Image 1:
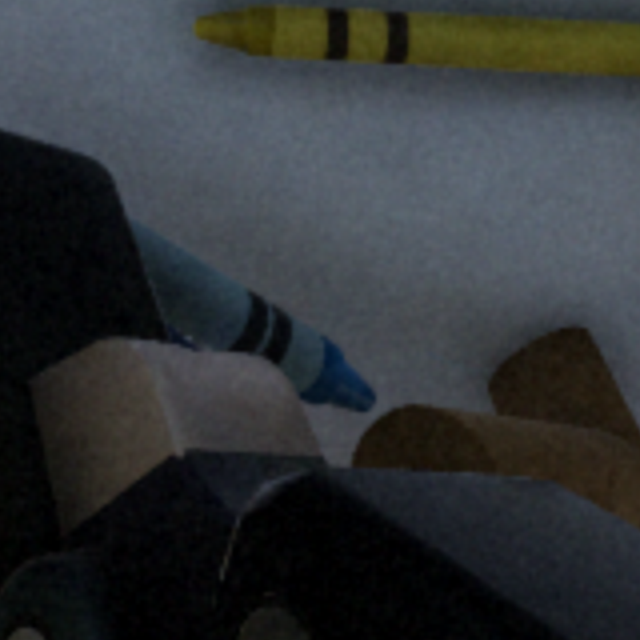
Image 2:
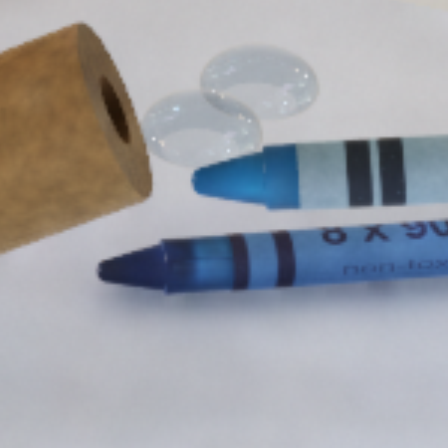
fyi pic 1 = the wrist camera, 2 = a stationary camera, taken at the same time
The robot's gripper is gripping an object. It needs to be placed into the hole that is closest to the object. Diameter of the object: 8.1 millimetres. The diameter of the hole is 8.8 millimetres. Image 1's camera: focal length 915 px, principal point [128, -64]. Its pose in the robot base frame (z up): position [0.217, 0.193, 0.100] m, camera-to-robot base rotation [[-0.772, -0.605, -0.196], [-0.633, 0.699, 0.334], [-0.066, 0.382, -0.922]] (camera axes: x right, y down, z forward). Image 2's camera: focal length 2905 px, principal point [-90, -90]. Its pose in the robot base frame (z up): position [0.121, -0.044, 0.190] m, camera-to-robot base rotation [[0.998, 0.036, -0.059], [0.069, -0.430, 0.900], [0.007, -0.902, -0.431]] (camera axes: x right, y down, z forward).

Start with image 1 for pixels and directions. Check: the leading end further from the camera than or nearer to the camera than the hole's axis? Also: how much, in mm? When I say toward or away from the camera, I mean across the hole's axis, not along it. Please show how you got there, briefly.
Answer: Image 1: leading end at [370, 402], hole at [424, 507]
Image 2: leading end at [191, 182], hole at [115, 109]
Let g be the gap along the axis, d the offset away from image 1's camera, and s the offset downward in image 1
s ≈ -11.0 mm
In image 1 it looks 5.0 mm out along the axis: 0.51 g + 0.86 d + 0.07 s = 5.0
In image 2 it looks 5.4 mm out along the axis: 0.98 g + 0.2 d + 0.01 s = 5.4
Solving: g = 4.8 mm, d = 3.8 mm
Final answer: 3.8 mm further
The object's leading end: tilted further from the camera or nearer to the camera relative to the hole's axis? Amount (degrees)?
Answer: 9° nearer
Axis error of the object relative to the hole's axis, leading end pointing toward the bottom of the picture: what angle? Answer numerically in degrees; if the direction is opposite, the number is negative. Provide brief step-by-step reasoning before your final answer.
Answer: Leading end at [370, 402]
30 mm back along its center line: [194, 297]
If it were straight, that would be at [212, 380]
The difference has a component of 85.3 px toward the top of the picture
At about 9.64 px/mm, that's 85.3 / 9.64 = 8.8 mm
Its rear end leans asin(8.8 / 30) = 17° that way, so its leading end points toward the bottom of the picture
Final answer: 17
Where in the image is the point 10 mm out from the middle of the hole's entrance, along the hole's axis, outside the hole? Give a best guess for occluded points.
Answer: [378, 506]
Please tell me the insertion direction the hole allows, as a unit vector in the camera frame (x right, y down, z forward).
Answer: [0.72, 0.38, 0.58]
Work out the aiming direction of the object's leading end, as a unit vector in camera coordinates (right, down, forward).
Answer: [0.77, 0.57, 0.30]
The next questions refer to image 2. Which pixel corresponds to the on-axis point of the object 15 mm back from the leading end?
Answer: [319, 175]
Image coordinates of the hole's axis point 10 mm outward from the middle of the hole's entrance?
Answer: [193, 80]
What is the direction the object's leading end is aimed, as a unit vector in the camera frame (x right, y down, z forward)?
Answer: [-0.99, 0.06, 0.12]
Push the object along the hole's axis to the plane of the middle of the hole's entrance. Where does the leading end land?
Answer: [154, 195]
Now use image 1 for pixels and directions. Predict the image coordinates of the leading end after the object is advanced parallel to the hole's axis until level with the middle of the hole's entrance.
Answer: [391, 405]
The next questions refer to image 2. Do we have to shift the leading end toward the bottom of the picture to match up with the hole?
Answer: no
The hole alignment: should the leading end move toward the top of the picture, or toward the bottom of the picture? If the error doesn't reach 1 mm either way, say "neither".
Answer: up
